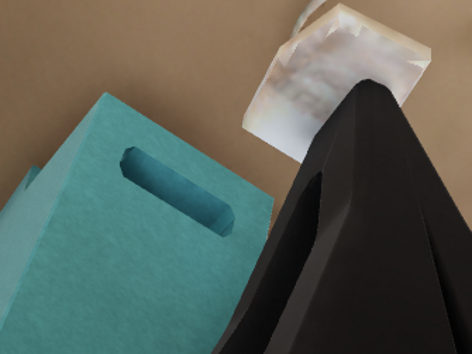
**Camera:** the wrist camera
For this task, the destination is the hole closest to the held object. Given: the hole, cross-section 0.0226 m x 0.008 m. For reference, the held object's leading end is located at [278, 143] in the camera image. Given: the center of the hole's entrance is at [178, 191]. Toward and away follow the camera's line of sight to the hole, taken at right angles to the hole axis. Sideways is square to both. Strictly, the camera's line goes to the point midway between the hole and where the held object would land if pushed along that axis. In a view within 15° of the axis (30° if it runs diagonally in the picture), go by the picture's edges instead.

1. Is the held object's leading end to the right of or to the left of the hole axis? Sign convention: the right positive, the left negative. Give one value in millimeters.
6.1
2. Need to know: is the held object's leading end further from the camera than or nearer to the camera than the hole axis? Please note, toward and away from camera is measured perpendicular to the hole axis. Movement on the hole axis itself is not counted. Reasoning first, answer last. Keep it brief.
Leading end at [278, 143], hole at [178, 191]
Gap along the axis ≈ 26.8 mm
Pushed straight in, it lands at [180, 244]
Its miss has a component of 36.2 px nearer to the camera
Scale that way ≈ 4.01 px/mm
Offset = 36.2 / 4.01 = 9.0 mm
Answer: nearer
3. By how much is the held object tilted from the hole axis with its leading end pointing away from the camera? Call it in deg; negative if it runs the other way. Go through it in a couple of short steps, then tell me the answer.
If it were straight, the held object would be seen about 56° from end-on
It's seen about 54° from end-on
Its back end leans 56 - 54 = 2° nearer to the camera, so its leading end points further from the camera
Answer: 2
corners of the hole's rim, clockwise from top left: [128, 141], [236, 209], [229, 241], [116, 172]
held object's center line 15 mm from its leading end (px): [339, 82]
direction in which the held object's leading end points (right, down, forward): [-0.59, 0.63, 0.50]
